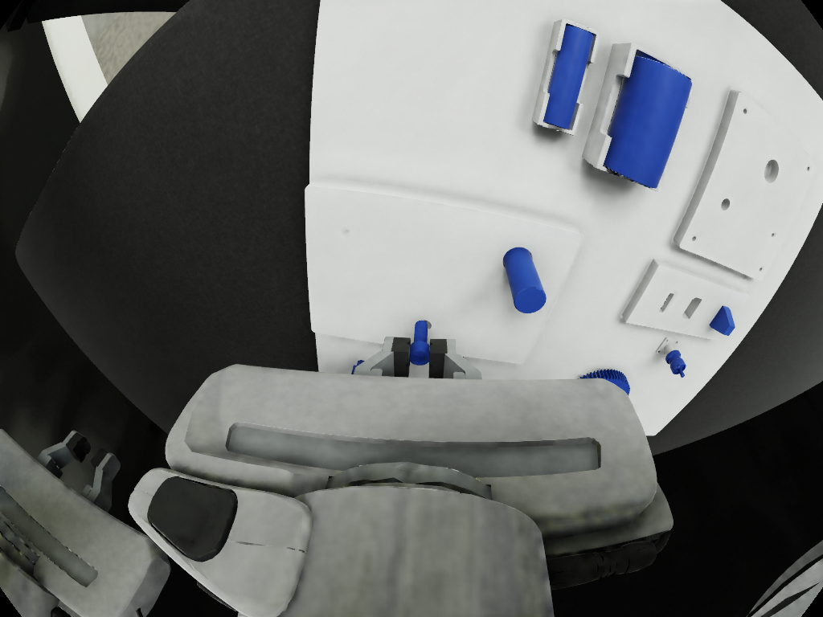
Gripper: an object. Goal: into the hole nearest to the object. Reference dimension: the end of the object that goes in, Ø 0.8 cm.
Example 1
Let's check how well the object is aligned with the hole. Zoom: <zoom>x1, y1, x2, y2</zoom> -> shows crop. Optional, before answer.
<zoom>370, 280, 470, 380</zoom>
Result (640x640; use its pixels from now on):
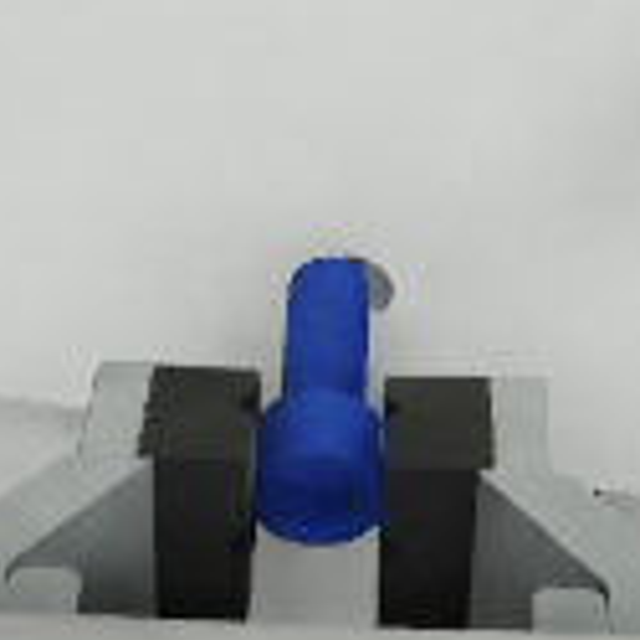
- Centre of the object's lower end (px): (329, 287)
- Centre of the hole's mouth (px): (347, 291)
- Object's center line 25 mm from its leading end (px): (318, 474)
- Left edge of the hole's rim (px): (301, 287)
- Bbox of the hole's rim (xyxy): [302, 257, 392, 324]
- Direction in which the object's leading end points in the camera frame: [0.06, -0.63, 0.78]
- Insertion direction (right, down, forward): [0.08, -0.63, 0.77]
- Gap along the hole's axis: 0.0028 m
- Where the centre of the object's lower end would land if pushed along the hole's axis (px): (331, 269)
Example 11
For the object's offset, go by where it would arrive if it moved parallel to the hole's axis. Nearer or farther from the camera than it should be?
nearer
